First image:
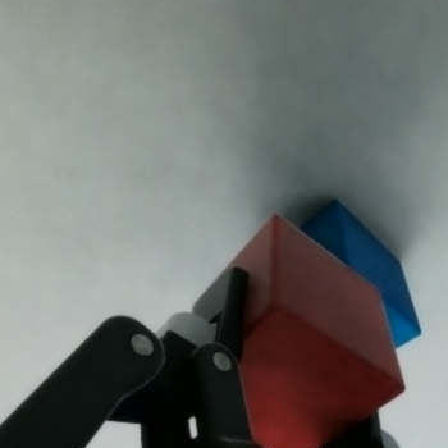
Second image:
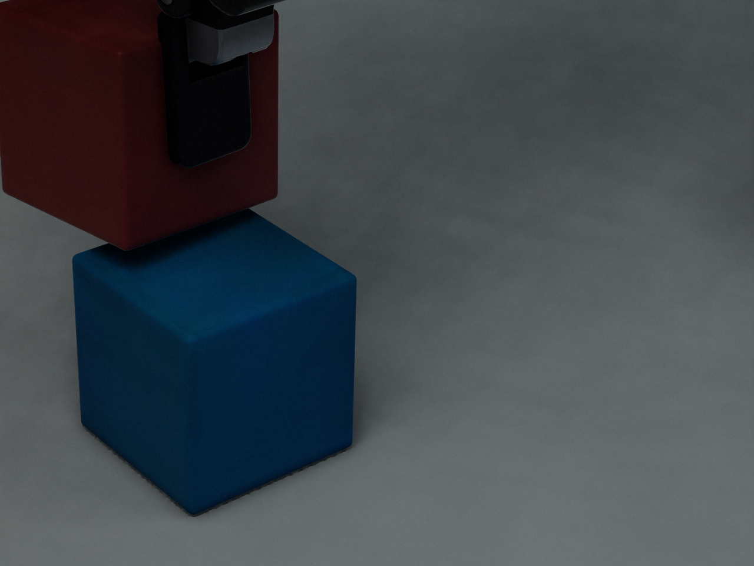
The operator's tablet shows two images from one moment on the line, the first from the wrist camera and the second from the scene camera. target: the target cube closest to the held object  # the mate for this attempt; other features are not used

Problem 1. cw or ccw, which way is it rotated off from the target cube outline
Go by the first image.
ccw
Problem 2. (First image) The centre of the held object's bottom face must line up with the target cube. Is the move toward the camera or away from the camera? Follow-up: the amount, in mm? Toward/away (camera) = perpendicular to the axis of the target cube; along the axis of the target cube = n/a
27 mm away
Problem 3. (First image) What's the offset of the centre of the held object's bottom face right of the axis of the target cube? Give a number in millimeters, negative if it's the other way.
-20
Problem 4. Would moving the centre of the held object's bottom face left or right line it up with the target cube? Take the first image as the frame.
right
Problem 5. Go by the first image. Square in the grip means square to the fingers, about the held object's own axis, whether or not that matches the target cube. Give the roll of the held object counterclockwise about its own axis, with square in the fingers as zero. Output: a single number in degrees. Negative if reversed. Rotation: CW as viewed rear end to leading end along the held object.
+2.3
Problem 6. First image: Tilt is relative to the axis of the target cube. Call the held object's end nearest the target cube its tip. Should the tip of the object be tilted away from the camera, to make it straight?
No
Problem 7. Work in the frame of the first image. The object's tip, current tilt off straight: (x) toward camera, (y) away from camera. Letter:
y
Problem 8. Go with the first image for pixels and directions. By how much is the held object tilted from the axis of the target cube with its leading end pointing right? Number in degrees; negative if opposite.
+0.1
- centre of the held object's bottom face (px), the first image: [285, 296]
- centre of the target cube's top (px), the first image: [339, 335]
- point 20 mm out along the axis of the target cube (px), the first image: [344, 373]
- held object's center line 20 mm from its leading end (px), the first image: [285, 332]
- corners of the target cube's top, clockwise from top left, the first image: [253, 335], [348, 267], [424, 335], [332, 387]
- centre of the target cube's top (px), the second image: [213, 264]
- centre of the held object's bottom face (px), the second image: [140, 196]
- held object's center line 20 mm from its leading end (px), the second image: [138, 121]
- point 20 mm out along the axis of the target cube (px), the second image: [212, 189]
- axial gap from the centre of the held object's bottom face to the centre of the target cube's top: 4 mm
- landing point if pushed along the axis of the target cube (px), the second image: [140, 210]
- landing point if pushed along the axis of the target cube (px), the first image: [285, 290]
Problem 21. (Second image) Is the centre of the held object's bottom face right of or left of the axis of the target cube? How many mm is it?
17 mm left
